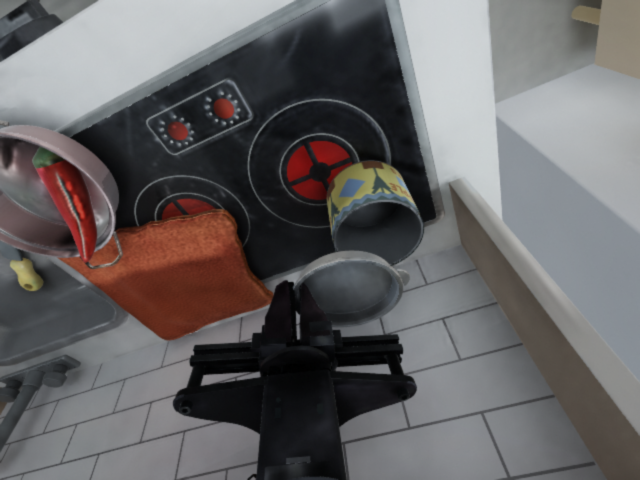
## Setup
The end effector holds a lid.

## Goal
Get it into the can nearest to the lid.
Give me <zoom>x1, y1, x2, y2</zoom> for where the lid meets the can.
<zoom>200, 120, 450, 370</zoom>
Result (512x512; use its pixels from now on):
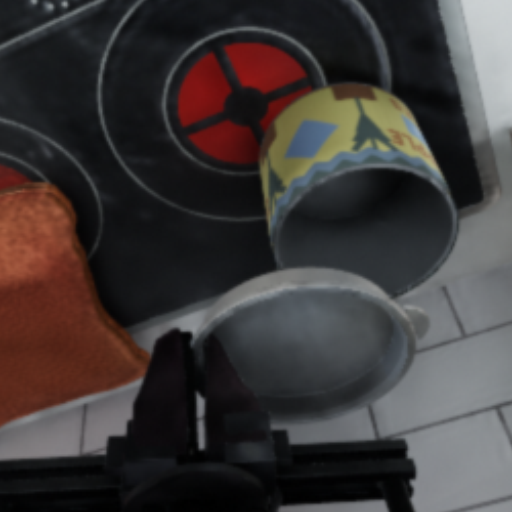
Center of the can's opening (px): (365, 240)
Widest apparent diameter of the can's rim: 178 px
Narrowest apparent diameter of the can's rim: 129 px
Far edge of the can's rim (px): (375, 299)
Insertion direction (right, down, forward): [-0.07, -0.65, 0.75]
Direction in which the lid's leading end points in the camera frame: [-0.07, -0.69, 0.72]
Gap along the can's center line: 40 mm
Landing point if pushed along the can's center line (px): (283, 246)
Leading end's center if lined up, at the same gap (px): (392, 328)
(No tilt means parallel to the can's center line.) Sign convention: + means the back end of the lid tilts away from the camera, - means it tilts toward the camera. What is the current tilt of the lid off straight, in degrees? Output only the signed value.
+3.0
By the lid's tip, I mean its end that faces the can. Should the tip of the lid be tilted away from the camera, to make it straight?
Yes
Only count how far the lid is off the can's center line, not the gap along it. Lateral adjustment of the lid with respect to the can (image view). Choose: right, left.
Right
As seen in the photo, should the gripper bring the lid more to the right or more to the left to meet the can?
It should bring it more to the right.
